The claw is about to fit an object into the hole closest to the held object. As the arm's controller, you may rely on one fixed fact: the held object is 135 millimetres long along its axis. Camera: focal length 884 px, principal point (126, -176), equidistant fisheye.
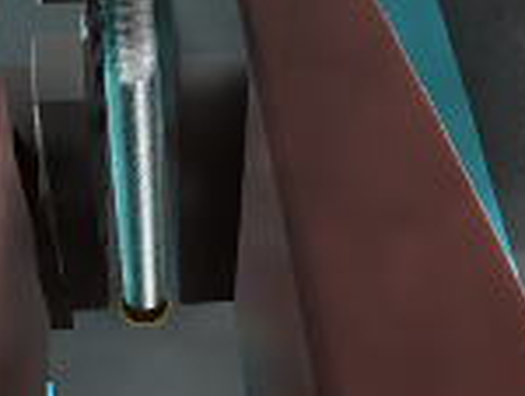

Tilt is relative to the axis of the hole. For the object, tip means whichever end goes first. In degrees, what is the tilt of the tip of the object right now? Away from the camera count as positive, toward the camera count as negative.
-4°
